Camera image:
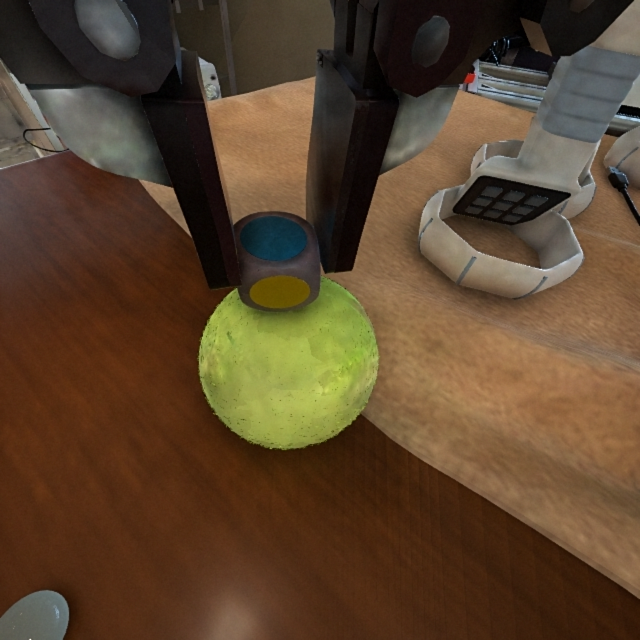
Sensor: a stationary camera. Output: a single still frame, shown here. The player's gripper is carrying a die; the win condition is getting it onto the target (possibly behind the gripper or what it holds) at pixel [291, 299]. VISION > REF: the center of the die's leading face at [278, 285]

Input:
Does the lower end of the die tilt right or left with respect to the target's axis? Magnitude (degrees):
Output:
Left, 0.8°
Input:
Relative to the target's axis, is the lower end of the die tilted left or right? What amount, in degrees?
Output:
Left, 0.8°
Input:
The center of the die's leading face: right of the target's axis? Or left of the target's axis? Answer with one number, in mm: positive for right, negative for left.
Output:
-3.8
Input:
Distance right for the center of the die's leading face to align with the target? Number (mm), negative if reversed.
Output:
+3.8
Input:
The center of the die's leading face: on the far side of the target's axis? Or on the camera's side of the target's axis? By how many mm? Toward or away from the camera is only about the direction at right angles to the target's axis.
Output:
Far side, 2.7 mm
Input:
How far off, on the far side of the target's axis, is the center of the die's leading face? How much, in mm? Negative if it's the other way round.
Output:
+2.7
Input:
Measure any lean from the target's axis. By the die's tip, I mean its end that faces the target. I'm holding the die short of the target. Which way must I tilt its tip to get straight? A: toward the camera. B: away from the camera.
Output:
A
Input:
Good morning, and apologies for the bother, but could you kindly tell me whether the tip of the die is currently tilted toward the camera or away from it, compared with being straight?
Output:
Away
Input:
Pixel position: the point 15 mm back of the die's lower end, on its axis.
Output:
[276, 248]
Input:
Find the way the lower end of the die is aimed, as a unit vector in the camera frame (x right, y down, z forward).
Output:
[-0.10, 0.49, 0.86]
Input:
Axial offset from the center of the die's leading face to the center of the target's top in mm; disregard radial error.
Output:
3.1 mm
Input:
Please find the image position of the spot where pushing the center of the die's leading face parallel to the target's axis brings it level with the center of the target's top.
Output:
[278, 292]
